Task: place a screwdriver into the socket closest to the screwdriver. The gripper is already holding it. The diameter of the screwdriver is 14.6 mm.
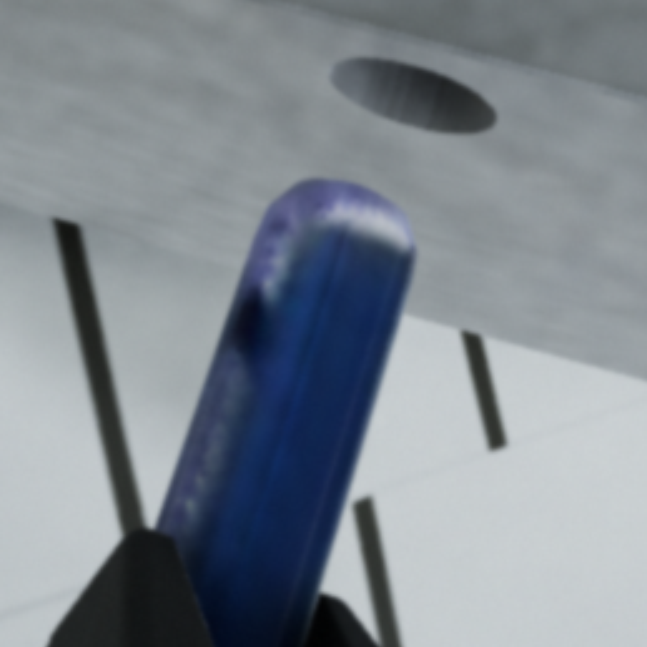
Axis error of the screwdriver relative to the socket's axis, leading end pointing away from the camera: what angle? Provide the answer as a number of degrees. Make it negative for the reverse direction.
+4
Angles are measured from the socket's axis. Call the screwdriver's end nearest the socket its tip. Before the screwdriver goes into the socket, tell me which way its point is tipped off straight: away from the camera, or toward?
Away
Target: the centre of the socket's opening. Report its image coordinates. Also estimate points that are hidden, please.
(412, 97)
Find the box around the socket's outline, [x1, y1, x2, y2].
[328, 57, 496, 133]
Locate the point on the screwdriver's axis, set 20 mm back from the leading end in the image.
(286, 405)
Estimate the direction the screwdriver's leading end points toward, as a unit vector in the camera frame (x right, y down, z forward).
[0.26, -0.87, 0.42]
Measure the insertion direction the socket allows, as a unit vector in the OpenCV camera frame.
[0.26, -0.90, 0.35]
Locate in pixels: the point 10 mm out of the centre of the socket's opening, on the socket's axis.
(382, 197)
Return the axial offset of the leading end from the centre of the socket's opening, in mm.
10.5
